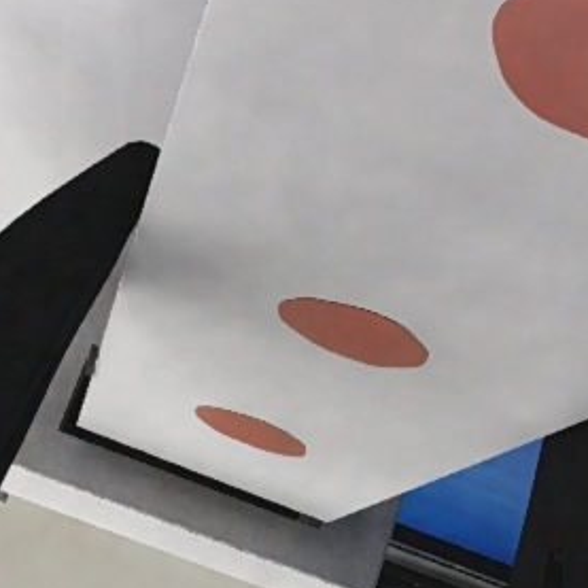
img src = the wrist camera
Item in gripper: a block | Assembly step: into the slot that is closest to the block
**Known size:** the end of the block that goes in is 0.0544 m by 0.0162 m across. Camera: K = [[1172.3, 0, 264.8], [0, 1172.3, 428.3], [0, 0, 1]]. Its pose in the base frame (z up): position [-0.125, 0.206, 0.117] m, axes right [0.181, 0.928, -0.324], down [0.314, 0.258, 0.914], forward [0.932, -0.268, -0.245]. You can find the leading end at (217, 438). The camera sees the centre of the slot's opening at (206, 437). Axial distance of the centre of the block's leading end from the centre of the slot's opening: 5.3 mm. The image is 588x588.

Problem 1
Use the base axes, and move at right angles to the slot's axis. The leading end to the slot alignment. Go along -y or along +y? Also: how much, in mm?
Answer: 2 mm -y

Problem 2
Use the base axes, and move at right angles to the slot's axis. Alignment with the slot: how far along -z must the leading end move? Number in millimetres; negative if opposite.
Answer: 1

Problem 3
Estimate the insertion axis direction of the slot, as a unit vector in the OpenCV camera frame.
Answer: [-0.21, 0.18, 0.96]

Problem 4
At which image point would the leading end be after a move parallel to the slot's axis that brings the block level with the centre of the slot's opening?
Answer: (213, 442)

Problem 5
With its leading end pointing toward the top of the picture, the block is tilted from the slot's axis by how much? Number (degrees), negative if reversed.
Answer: 0

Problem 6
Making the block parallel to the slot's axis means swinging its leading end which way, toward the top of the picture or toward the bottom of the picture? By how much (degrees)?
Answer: 0°

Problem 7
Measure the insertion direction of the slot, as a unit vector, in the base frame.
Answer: [0.92, -0.40, 0.00]

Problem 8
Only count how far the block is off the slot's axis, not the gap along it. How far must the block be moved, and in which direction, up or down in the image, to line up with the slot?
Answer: 1 mm up

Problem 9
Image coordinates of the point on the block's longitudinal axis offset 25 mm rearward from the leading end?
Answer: (240, 414)

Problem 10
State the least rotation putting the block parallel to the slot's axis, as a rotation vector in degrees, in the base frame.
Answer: [0, 0, 0]

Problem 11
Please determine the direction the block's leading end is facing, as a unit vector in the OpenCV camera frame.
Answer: [-0.21, 0.18, 0.96]

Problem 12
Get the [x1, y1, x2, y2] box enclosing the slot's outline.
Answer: [57, 343, 348, 530]

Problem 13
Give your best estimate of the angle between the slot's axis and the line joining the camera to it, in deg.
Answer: 14
